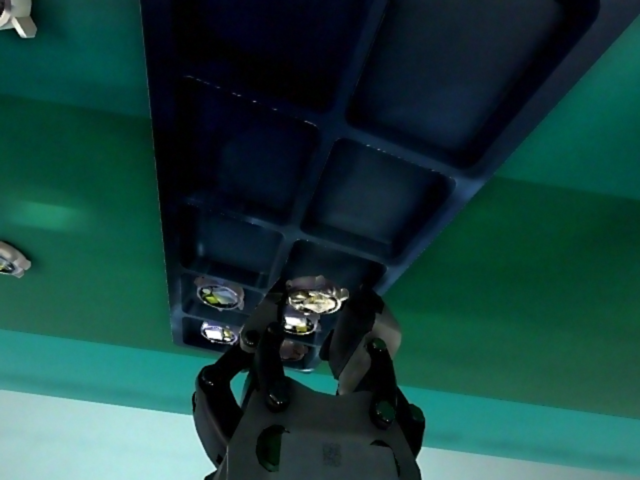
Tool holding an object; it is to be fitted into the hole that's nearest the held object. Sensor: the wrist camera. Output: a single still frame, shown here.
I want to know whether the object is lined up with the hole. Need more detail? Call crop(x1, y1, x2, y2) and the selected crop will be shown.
crop(170, 150, 440, 420)
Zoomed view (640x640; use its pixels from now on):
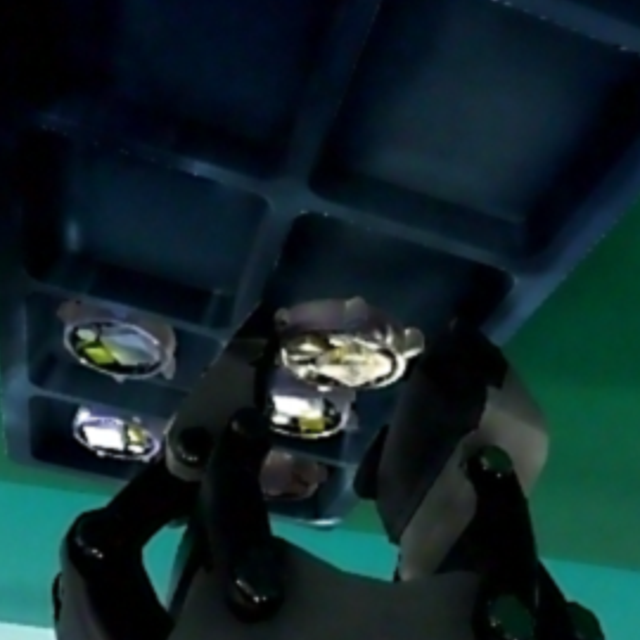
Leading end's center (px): (342, 330)
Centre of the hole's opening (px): (372, 309)
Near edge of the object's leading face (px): (345, 296)
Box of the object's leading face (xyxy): [279, 296, 407, 359]
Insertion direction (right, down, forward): [0.09, -0.69, 0.72]
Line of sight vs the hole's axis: 52.0°
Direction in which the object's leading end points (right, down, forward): [0.09, -0.77, 0.63]
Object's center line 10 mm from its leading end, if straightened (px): (339, 360)
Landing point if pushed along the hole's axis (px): (346, 303)
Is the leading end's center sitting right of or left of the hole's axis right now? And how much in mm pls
Left, 7.7 mm
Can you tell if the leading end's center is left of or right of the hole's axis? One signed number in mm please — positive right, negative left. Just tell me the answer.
-7.7
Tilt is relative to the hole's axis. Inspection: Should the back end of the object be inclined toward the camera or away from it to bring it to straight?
The back end should be inclined 7.2° toward the camera.
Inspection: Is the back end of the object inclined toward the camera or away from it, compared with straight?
The back end is inclined 7.2° away from the camera.
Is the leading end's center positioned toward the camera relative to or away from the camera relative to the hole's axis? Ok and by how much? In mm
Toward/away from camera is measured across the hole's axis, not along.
Toward, 1.6 mm
